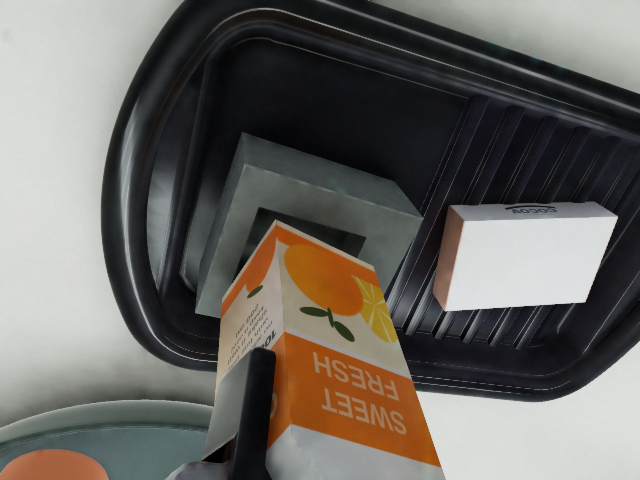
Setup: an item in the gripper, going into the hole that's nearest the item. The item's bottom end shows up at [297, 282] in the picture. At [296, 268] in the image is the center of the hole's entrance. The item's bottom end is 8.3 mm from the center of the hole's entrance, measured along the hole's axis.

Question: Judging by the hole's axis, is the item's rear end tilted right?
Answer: No
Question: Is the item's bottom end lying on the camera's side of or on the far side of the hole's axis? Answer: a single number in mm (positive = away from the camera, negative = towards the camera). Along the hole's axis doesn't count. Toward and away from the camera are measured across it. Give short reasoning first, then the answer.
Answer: Leading end at [297, 282], hole at [296, 268]
Gap along the axis ≈ 8.3 mm
Pushed straight in, it lands at [294, 269]
Its miss has a component of 1.1 px away from the camera
Scale that way ≈ 2.33 px/mm
Offset = 1.1 / 2.33 = 0.5 mm
Final answer: 0.5
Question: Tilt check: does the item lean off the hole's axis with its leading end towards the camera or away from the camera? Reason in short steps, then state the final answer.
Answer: Leading end at [297, 282]
50 mm back along its center line: [313, 403]
If it were straight, that would be at [322, 391]
The difference has a component of 10.3 px away from the camera
At about 2.72 px/mm, that's 10.3 / 2.72 = 3.8 mm
Its rear end leans asin(3.8 / 50) = 4° that way, so its leading end points towards the camera
Final answer: Towards
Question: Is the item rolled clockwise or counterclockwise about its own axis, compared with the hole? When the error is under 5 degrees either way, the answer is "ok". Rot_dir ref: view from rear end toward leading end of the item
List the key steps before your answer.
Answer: Across its leading end, its midline runs from [247, 260] to [343, 302]
Matched to the hole, that would run from [242, 269] to [348, 294]
So it's rolled about 11° clockwise
Final answer: Clockwise
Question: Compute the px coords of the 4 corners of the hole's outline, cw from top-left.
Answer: [258, 206], [367, 237], [327, 320], [225, 298]
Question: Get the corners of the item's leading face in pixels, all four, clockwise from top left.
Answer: [275, 218], [374, 266], [316, 335], [221, 298]
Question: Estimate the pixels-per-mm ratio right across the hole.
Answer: 2.8
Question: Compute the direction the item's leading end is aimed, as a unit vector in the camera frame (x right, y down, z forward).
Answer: [-0.12, -0.56, 0.82]
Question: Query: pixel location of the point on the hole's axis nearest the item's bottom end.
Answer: [299, 280]
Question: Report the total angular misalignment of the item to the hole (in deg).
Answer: 6 degrees
